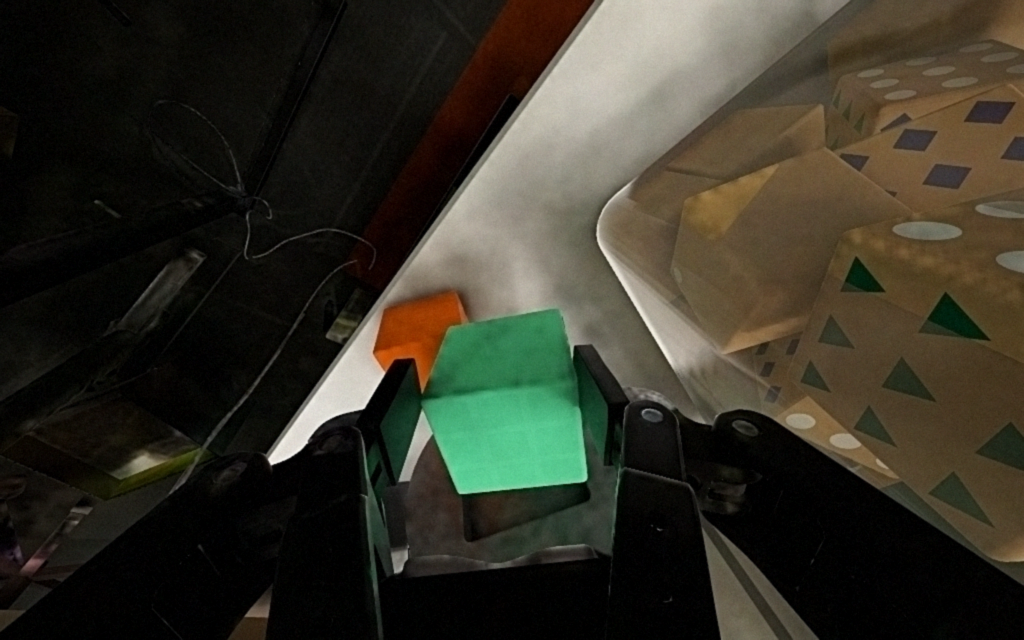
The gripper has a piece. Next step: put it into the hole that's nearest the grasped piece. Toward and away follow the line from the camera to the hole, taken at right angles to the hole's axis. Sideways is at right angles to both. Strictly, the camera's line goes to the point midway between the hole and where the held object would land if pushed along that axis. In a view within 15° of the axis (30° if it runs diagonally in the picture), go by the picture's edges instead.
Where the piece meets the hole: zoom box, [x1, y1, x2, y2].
[360, 300, 670, 610]
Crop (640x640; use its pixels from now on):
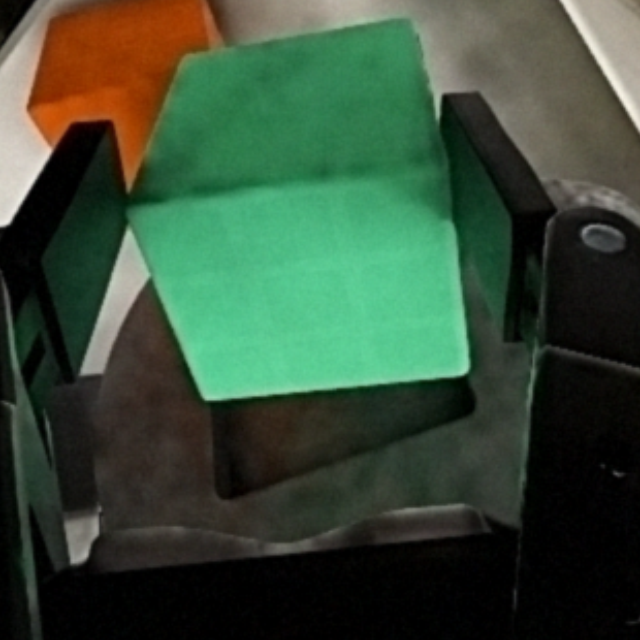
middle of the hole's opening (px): (322, 339)
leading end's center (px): (332, 288)
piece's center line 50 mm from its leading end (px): (287, 134)
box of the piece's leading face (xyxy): [202, 196, 470, 405]
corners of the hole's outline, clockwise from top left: (203, 285), (402, 215), (482, 411), (214, 505)
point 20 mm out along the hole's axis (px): (301, 296)
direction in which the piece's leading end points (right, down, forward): [0.21, 0.85, 0.48]
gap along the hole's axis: 17.7 mm
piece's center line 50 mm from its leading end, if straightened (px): (273, 151)
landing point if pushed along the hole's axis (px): (349, 325)
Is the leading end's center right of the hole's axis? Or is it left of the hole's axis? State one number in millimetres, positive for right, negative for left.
7.9
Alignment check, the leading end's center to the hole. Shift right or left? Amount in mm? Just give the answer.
left, 7.9 mm
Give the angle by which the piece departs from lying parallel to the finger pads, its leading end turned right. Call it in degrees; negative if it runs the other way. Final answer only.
9
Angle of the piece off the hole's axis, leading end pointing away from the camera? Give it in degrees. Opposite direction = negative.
-4
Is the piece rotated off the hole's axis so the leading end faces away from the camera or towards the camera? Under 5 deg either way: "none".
none
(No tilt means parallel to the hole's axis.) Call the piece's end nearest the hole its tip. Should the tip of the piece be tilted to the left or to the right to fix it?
The tip should be tilted to the right.
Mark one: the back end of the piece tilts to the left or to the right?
right
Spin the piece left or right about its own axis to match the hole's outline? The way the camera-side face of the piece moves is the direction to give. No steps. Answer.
right
